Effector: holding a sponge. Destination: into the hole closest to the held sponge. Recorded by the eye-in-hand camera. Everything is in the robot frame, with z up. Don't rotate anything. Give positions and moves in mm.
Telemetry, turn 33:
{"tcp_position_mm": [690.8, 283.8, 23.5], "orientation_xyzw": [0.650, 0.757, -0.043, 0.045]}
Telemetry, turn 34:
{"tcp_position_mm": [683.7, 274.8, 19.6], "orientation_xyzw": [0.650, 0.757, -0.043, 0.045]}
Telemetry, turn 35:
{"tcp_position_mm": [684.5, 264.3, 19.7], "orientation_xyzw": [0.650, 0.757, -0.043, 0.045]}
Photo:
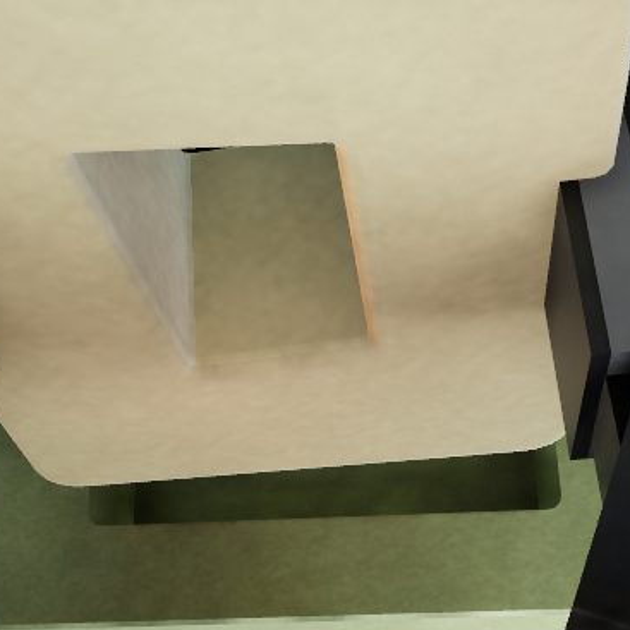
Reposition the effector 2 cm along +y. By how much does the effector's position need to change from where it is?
[0.0, 20.0, 0.0]
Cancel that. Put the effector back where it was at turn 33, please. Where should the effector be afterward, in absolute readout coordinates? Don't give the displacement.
[690.8, 283.8, 23.5]
